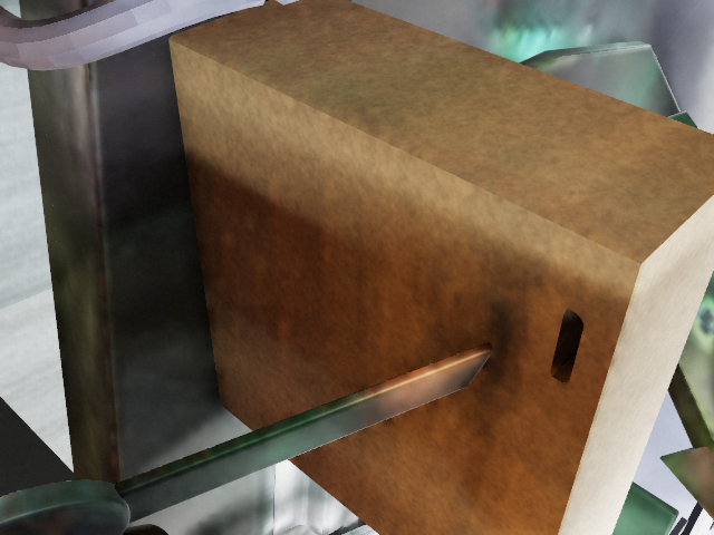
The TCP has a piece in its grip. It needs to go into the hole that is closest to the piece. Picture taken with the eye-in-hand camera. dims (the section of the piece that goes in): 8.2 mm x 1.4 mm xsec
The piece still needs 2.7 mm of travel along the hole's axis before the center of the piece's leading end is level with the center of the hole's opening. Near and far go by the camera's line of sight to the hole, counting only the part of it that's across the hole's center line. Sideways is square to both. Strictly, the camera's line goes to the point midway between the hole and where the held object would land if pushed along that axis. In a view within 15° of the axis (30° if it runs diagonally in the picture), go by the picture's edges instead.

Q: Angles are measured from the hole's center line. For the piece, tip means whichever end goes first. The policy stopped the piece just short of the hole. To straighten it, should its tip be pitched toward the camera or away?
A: Its tip should be pitched away from the camera.
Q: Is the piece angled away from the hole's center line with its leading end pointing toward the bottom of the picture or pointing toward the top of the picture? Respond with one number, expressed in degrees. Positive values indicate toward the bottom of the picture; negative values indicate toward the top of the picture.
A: 17
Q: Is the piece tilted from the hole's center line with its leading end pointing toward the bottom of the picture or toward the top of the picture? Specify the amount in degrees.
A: 17 deg down
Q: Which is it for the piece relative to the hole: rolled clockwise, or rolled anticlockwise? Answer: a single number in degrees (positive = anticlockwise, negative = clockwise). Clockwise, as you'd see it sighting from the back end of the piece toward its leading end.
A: -19
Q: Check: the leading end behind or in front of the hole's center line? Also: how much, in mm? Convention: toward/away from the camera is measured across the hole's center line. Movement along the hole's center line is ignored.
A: 7.5 mm behind
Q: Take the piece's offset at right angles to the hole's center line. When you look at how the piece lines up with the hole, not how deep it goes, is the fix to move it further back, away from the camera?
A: No
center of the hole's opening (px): [566, 347]
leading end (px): [481, 363]
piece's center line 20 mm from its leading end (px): [301, 437]
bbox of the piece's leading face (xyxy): [467, 340, 496, 383]
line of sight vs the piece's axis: 59 deg
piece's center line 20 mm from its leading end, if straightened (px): [342, 487]
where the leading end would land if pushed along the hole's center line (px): [497, 349]
